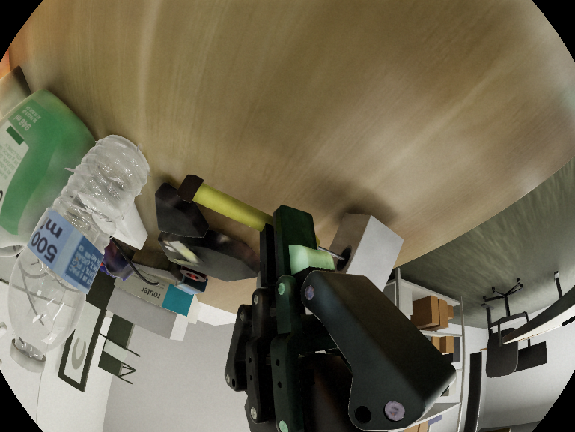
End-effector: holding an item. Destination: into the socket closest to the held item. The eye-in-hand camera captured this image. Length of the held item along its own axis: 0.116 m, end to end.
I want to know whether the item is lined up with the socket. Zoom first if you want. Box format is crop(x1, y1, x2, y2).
crop(280, 220, 380, 320)
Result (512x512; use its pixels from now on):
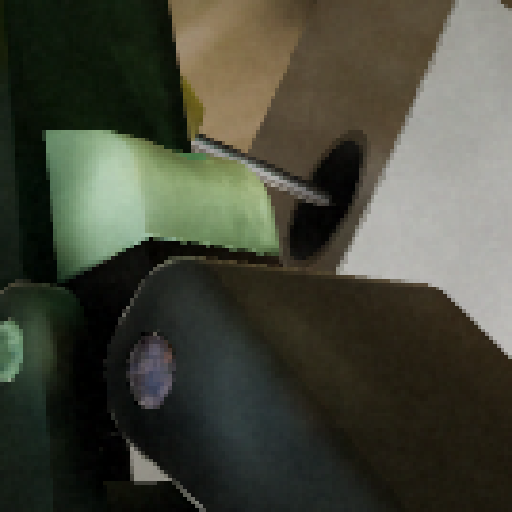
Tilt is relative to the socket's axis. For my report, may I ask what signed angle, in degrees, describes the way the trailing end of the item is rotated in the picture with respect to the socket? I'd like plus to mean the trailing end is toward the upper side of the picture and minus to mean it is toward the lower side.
-2°
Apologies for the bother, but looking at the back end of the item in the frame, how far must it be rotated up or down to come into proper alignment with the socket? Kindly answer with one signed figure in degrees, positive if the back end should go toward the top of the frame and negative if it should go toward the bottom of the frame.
+2°
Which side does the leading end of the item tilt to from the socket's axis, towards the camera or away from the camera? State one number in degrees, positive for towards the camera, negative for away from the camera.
-3
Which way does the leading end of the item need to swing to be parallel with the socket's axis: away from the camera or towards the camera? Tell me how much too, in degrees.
towards, 3°
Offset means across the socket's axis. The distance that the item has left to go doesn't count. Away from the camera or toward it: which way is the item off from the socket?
toward
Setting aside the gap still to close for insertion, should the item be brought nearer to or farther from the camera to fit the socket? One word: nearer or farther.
farther
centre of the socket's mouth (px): x=325, y=200
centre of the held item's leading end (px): x=335, y=203
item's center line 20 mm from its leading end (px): x=230, y=157
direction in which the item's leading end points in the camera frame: [0.82, 0.41, 0.41]
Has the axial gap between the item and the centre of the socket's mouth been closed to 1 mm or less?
yes
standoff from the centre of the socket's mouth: 0 mm
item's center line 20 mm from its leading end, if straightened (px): x=230, y=149
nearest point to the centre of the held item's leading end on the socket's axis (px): x=324, y=199
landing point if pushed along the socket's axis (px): x=336, y=203
